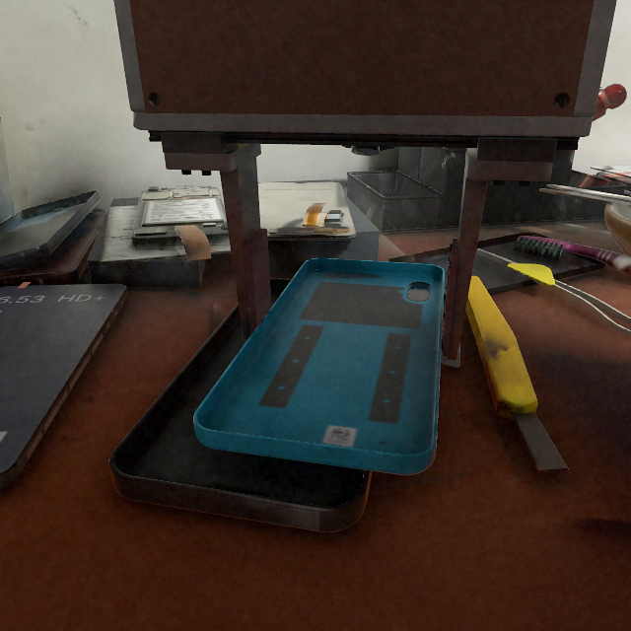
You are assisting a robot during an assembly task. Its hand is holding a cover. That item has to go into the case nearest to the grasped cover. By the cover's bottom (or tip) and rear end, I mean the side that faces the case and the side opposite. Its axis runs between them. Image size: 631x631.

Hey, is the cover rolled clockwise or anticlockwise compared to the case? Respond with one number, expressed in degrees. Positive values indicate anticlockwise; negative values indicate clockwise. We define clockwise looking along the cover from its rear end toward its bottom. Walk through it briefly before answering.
Across its bottom, its midline runs from x=266, y=334 to x=439, y=349
Matched to the case, that would run from x=265, y=334 to x=439, y=348
So it's rolled about 1° clockwise
Answer: -1
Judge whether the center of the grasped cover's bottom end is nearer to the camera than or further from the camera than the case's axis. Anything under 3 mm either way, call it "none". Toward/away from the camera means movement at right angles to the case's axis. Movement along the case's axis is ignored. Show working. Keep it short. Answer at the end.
Bottom at x=349, y=341, case at x=293, y=354
Gap along the axis ≈ 2.6 mm
Pushed straight in, it lands at x=349, y=346
Its miss has a component of 7.7 px further from the camera
Scale that way ≈ 1.12 px/mm
Offset = 7.7 / 1.12 = 6.9 mm
Answer: further
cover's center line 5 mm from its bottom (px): x=349, y=331
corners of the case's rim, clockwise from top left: x=261, y=277, x=400, y=288, x=357, y=511, x=100, y=470
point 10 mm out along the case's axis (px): x=292, y=333
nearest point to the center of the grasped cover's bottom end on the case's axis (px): x=293, y=348
